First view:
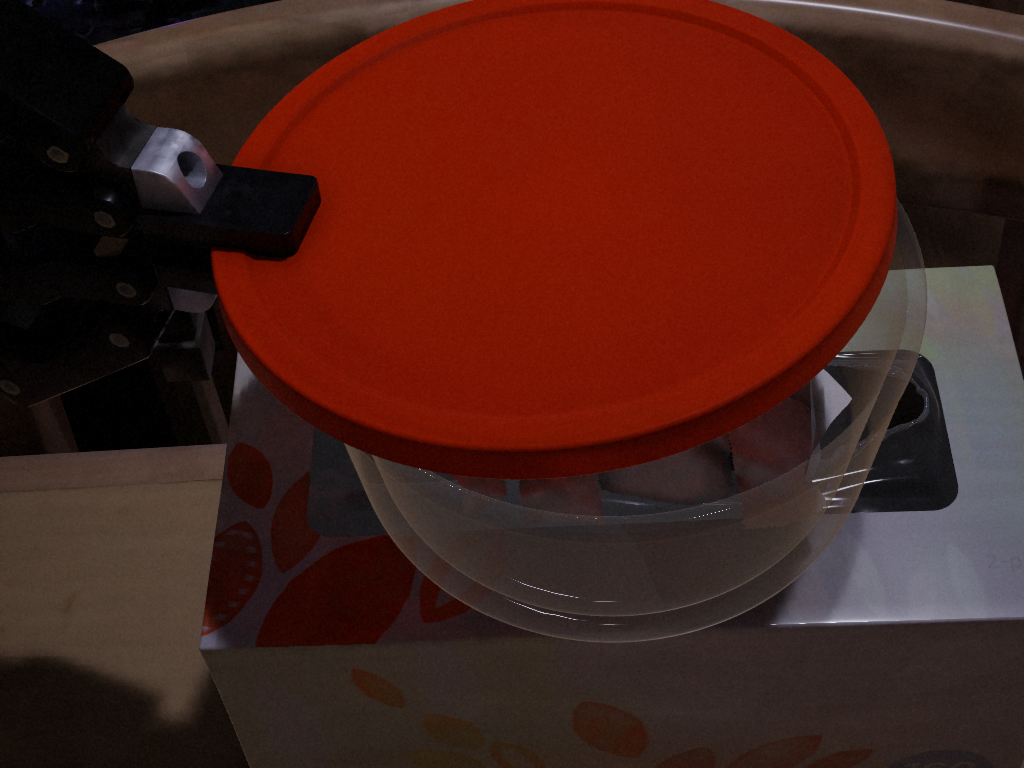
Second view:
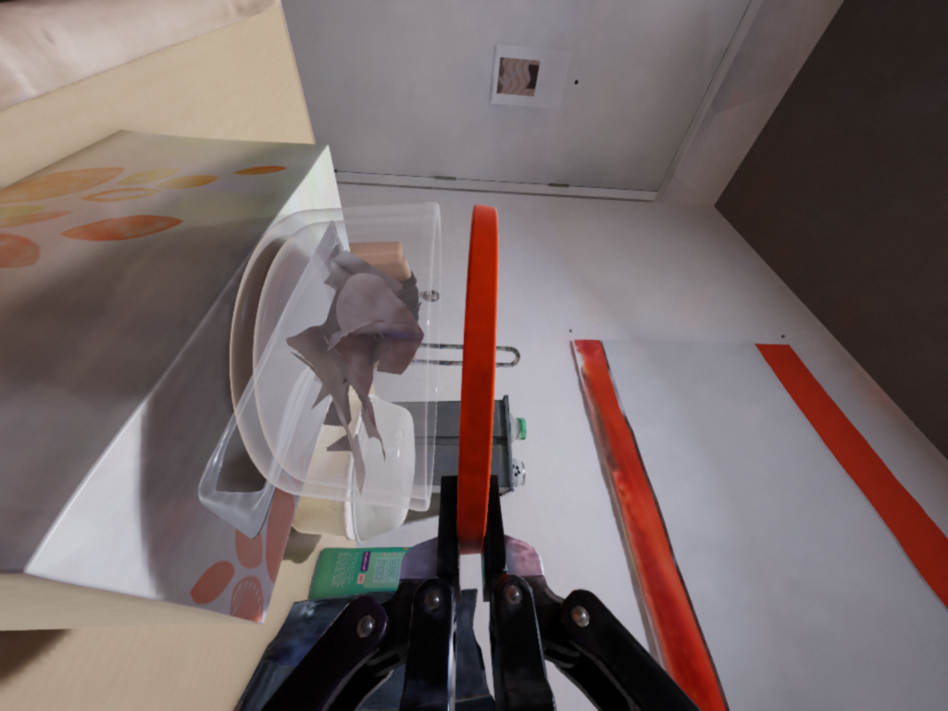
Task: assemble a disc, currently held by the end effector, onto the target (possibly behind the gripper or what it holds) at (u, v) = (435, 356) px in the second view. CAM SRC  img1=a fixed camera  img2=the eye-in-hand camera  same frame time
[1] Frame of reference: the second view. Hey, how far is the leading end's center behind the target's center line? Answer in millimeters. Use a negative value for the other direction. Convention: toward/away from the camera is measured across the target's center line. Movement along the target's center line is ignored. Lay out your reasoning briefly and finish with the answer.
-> The second view: leading end at (467, 374), target at (435, 356)
The first view: leading end at (549, 214), target at (608, 268)
Let g be the gap along the axis, d the offset away from the second view's camera, and s the offset downward in the second view
s ≈ 8.9 mm
In the second view it looks 16.6 mm out along the axis: 1.0 g + 0.03 d = 16.6
In the first view it looks -13.7 mm across the axis (right is positive): 0.66 d - 0.75 s = -13.7
Solving: g = 16.9 mm, d = -10.6 mm
=> -10.6
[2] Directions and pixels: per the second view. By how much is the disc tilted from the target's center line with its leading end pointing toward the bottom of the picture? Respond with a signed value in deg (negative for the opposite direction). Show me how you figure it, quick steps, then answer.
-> Leading end at (467, 374)
10 mm back along its center line: (487, 375)
If it were straight, that would be at (487, 375)
The difference has a component of 0.3 px toward the bottom of the picture
At about 1.97 px/mm, that's 0.3 / 1.97 = 0.2 mm
Its back end leans asin(0.2 / 10) = 1° that way, so its leading end points toward the top of the picture
=> -1
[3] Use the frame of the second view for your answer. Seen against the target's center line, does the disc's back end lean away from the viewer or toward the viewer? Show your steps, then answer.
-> If it were straight, the disc would be seen about 94° from end-on
It's seen about 89° from end-on
Its back end leans 94 - 89 = 5° toward the viewer, so its leading end points away from the viewer
=> Toward
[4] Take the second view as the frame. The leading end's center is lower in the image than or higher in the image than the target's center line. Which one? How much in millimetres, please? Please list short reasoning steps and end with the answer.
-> Leading end at (467, 374), target at (435, 356)
Gap along the axis ≈ 16.9 mm
Pushed straight on, it lands at (434, 373)
Its miss has a component of 17.2 px toward the bottom of the picture
Scale that way ≈ 1.93 px/mm
Offset = 17.2 / 1.93 = 8.9 mm
=> 8.9 mm lower
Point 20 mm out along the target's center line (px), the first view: (608, 210)
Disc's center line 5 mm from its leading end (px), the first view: (547, 198)
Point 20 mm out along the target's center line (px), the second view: (472, 357)
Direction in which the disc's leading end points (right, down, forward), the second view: [-1.00, -0.04, 0.01]
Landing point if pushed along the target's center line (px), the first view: (552, 263)
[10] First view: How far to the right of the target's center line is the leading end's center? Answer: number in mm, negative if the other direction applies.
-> -13.7
